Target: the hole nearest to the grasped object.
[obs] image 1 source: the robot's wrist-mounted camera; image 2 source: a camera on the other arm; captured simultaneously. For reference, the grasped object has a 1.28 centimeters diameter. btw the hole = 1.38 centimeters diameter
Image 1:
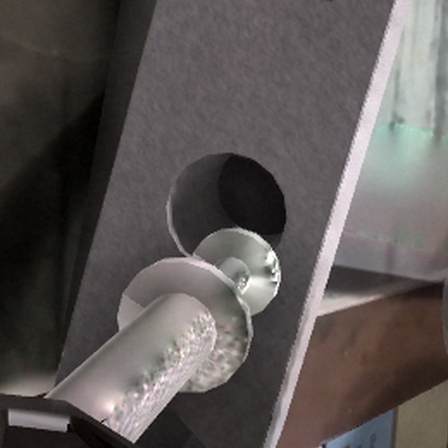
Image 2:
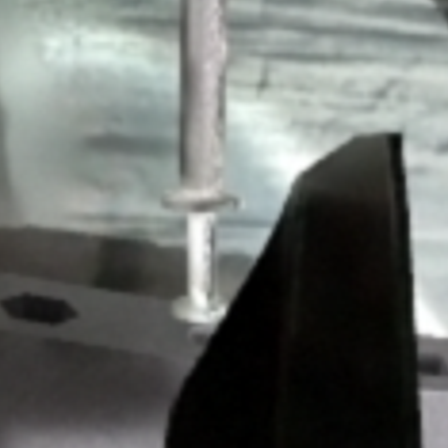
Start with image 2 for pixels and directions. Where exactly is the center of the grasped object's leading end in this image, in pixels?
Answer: x=203, y=313
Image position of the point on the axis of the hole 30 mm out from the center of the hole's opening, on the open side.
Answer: x=258, y=160
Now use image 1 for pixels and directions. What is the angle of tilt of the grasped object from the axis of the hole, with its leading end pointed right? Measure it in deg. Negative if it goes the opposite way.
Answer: 6
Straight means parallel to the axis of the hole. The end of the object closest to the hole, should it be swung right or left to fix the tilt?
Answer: It should be swung left.
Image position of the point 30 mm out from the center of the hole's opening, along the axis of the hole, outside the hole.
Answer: x=164, y=252
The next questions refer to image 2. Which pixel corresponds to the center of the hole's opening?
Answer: x=230, y=338
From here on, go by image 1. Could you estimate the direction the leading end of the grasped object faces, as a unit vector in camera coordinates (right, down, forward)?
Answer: [0.35, -0.19, 0.92]
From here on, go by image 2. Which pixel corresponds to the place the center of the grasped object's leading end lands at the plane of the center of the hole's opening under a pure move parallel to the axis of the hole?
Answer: x=198, y=342
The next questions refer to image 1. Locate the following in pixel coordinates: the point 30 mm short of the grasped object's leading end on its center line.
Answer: x=137, y=372
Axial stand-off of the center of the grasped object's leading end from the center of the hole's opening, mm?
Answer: 5.1 mm
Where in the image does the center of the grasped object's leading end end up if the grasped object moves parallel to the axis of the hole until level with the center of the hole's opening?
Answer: x=243, y=263
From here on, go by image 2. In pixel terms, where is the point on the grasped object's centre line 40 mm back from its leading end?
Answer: x=203, y=58
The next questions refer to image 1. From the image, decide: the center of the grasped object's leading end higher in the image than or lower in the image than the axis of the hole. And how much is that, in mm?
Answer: lower, 5.8 mm
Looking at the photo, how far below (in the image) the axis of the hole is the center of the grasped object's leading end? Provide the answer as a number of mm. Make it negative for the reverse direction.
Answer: 5.8
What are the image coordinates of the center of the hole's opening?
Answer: x=225, y=213
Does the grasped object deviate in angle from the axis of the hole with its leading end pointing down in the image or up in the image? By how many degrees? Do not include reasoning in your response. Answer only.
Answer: up, 7°
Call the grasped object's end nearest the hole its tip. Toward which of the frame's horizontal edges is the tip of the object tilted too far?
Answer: Toward the top edge
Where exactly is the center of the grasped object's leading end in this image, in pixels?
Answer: x=236, y=271
